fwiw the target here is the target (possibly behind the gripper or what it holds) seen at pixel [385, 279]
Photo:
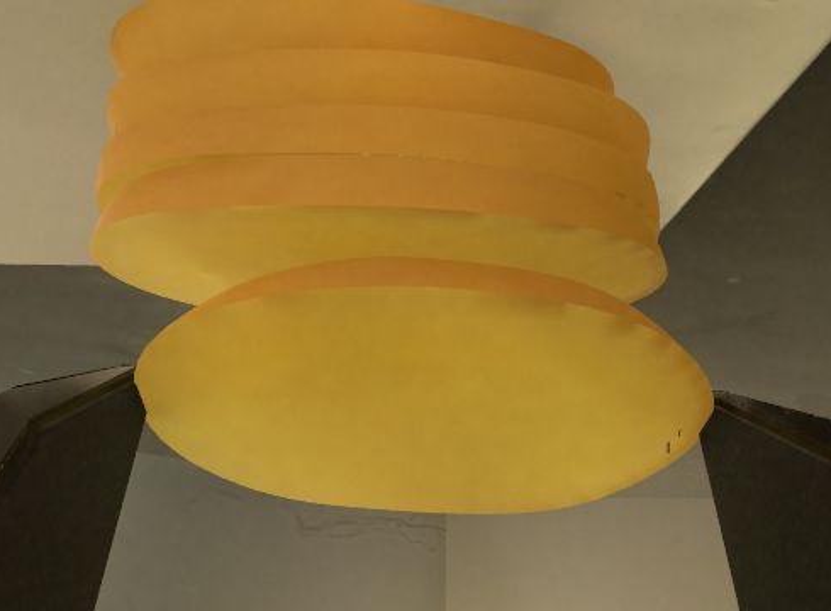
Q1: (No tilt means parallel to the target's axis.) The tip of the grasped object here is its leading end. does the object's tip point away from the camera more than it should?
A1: yes
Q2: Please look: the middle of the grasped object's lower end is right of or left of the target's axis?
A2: Right
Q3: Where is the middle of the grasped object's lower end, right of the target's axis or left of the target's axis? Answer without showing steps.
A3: Right
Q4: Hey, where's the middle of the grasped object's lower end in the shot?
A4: (424, 381)
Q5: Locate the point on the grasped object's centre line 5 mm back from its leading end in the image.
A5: (423, 416)
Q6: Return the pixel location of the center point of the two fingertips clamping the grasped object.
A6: (424, 393)
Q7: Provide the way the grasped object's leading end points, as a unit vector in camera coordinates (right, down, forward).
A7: [0.02, -0.78, 0.62]
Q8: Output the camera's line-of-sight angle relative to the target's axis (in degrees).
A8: 74
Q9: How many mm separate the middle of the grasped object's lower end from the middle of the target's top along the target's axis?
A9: 13.4 mm
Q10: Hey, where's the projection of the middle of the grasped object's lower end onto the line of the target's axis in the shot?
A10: (383, 382)
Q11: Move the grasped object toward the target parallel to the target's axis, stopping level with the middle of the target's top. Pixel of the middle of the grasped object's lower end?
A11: (425, 278)
